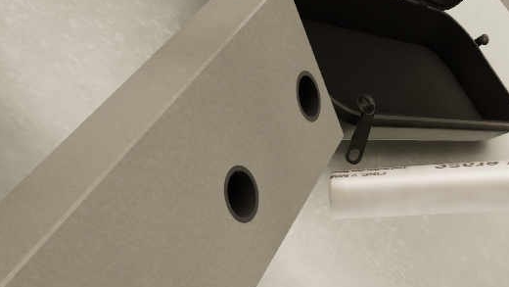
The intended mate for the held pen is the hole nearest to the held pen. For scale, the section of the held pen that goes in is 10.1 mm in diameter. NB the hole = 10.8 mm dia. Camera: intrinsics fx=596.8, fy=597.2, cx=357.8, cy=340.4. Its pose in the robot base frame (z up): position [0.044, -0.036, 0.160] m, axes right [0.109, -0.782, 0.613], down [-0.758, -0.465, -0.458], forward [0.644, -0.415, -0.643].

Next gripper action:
Swing the held pen's tail end 15.8° closer to the camera, pivoting on its leading end. Move the held pen 1.8 mm up in the image. Then slide it straight in.
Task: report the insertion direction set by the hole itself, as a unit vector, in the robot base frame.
[0.22, 0.54, -0.82]
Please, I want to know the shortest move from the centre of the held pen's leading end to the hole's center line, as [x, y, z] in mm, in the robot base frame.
[0.9, 1.2, 1.1]
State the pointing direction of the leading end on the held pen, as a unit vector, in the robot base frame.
[0.00, 0.69, -0.73]
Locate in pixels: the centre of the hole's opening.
(242, 194)
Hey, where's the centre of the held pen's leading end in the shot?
(332, 195)
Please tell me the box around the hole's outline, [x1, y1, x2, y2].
[227, 170, 255, 217]
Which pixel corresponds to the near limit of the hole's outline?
(227, 195)
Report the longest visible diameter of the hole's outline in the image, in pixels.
48
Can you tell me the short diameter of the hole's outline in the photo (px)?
28
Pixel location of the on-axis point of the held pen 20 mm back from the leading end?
(424, 190)
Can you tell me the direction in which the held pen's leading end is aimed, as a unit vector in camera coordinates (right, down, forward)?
[-0.98, 0.01, 0.19]
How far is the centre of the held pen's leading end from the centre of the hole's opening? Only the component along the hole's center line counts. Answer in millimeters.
24.0 mm
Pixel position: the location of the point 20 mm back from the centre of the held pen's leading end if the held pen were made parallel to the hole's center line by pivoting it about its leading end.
(419, 188)
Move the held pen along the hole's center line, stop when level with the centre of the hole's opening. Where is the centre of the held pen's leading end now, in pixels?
(243, 202)
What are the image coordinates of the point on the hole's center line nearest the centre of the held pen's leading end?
(331, 186)
